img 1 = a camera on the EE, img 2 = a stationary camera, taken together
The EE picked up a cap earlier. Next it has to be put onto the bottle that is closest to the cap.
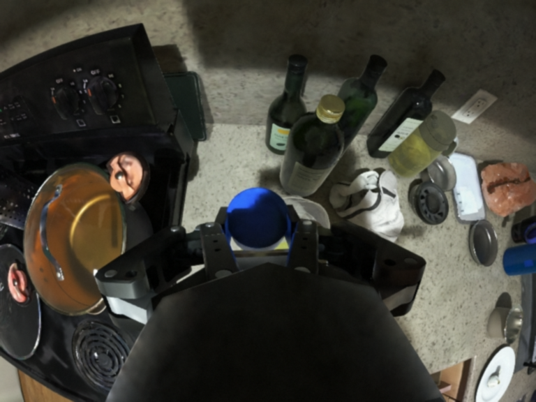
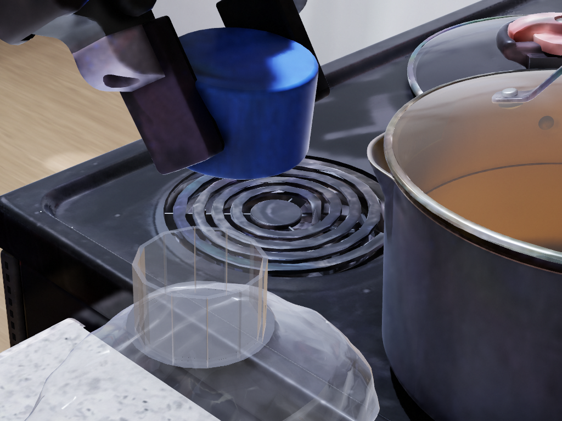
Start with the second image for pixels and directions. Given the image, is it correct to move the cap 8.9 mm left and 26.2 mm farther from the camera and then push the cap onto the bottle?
Not yet. That move goes the wrong way. Swing the cap's back end 3.4° left and 2.3° farther from the camera, pivoting on its lower end. Shift the cap 8.9 mm left and 26.2 mm closer to the camera. Then push it straight on.

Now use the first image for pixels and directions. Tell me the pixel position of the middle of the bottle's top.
[286, 218]

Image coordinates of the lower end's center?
[257, 226]

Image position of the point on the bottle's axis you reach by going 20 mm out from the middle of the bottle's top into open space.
[290, 212]

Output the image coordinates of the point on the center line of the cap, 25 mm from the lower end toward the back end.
[258, 216]

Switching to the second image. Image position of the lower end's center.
[233, 143]

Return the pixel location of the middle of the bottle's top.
[200, 260]

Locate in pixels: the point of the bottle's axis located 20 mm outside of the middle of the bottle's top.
[200, 195]

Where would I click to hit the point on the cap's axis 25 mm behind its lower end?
[240, 61]

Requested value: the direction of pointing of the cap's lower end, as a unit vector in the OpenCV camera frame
[-0.09, 0.84, 0.53]

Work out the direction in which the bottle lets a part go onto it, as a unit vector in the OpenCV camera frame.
[-0.03, 0.86, 0.50]

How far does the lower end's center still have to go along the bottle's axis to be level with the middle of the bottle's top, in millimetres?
22.2 mm

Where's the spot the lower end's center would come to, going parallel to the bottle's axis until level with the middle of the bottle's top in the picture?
[232, 211]

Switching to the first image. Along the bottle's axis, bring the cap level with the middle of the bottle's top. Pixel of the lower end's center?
[257, 231]
